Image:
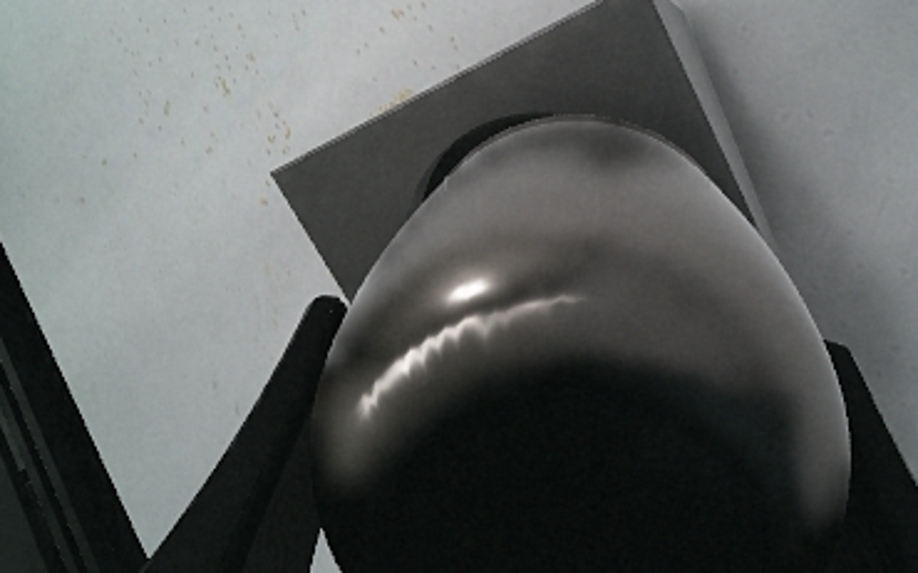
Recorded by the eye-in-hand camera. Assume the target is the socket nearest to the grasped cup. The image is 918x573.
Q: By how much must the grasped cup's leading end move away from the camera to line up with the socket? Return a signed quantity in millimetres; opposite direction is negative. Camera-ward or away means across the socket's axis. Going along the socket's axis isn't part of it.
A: 8
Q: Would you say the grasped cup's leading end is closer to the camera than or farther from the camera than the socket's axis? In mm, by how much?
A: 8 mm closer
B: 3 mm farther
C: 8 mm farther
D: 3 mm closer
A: A
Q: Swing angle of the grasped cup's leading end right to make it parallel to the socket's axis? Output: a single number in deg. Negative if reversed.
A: 6
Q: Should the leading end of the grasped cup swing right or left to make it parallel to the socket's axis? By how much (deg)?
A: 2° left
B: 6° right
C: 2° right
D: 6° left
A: B
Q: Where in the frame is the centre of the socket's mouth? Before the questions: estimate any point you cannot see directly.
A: (545, 256)
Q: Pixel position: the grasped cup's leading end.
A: (576, 269)
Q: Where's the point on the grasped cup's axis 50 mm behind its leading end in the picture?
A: (575, 417)
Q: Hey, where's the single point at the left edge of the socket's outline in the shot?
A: (407, 212)
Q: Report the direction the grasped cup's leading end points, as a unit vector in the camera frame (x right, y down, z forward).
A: [0.04, -0.30, 0.95]
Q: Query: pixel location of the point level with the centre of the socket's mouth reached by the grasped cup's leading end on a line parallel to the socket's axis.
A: (584, 237)
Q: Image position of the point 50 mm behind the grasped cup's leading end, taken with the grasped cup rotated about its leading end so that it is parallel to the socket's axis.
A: (542, 407)
